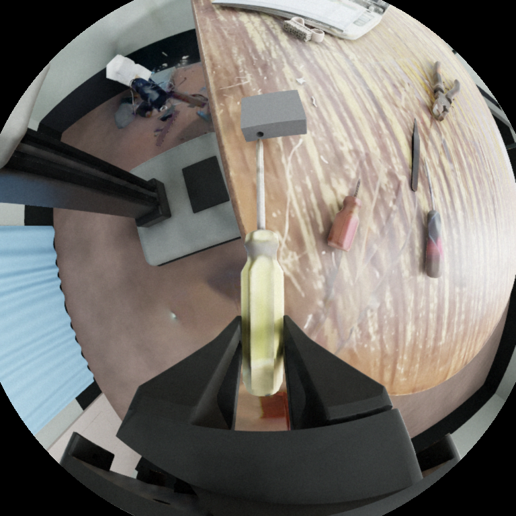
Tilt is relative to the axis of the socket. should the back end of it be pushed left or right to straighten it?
right

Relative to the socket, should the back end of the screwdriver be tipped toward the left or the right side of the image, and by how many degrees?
Toward the right side, 2 degrees

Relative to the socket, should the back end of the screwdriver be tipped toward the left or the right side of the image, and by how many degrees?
Toward the right side, 2 degrees

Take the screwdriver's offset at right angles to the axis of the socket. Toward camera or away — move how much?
1.7 mm away from the camera.

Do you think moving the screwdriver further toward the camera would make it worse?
Yes

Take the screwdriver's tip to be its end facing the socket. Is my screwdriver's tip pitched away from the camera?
No.
